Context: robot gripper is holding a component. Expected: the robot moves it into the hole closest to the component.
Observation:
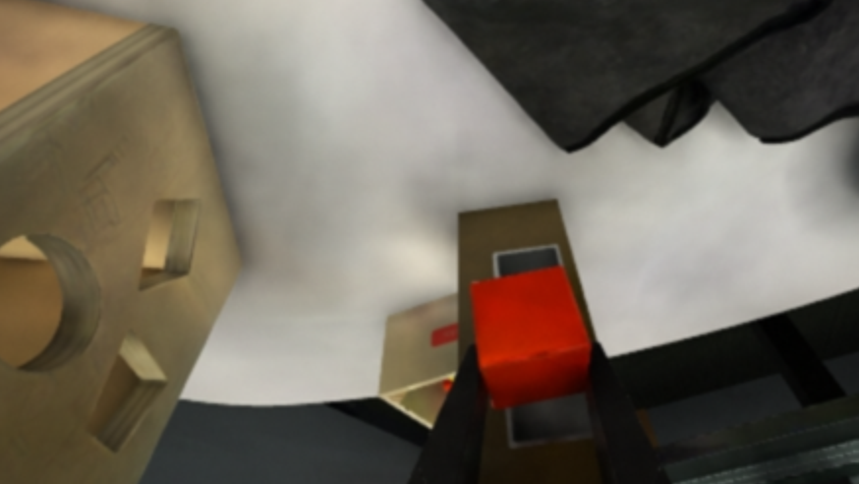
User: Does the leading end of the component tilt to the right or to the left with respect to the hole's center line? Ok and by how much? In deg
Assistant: 0°
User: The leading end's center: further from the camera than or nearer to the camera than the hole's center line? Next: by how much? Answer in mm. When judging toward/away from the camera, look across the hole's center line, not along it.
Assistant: 0 mm
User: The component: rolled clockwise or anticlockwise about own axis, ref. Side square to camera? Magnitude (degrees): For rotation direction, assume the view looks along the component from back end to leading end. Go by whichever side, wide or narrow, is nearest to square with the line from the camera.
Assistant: anticlockwise, 5°
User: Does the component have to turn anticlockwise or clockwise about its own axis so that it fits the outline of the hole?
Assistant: clockwise
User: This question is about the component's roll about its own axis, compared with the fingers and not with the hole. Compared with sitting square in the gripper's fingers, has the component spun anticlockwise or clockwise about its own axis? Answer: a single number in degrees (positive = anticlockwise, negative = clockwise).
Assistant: 11
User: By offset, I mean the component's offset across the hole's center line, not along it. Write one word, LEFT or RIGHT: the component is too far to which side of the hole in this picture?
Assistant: LEFT
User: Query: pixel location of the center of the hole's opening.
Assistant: (549, 395)
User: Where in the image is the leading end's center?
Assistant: (531, 360)
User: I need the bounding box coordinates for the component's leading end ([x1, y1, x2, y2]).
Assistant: [482, 315, 587, 411]
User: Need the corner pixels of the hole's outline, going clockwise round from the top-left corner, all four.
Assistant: (506, 364), (581, 354), (599, 431), (513, 442)
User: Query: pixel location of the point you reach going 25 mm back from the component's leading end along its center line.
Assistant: (526, 318)
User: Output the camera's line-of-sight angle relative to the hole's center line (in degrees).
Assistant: 23°
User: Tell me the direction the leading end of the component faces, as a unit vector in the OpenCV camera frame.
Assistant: [0.11, 0.70, 0.71]
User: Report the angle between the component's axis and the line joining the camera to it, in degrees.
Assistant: 28°
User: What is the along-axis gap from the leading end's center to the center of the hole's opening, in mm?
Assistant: 31 mm
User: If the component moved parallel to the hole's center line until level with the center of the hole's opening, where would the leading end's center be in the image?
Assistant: (536, 397)
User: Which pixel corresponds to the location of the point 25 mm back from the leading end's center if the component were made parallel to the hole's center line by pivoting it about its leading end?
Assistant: (526, 318)
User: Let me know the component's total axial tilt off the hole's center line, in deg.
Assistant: 0°
